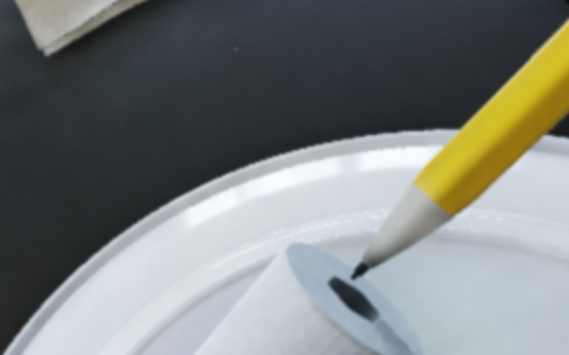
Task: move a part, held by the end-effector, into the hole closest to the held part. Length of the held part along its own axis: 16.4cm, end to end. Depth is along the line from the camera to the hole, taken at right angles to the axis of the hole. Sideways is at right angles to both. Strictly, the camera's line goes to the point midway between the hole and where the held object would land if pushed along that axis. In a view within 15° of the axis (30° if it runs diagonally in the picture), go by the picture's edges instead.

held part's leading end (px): (351, 278)
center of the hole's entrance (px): (354, 299)
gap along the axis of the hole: 1 mm
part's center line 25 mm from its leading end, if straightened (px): (506, 114)
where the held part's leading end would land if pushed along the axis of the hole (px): (347, 283)
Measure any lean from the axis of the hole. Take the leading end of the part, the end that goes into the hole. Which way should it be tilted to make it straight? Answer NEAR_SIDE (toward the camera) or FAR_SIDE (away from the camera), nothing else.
FAR_SIDE
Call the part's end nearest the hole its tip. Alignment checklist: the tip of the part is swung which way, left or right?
left
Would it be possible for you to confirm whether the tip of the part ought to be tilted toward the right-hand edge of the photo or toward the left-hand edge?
It ought to be tilted toward the right-hand edge.
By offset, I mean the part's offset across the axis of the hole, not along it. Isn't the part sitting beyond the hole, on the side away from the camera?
Yes
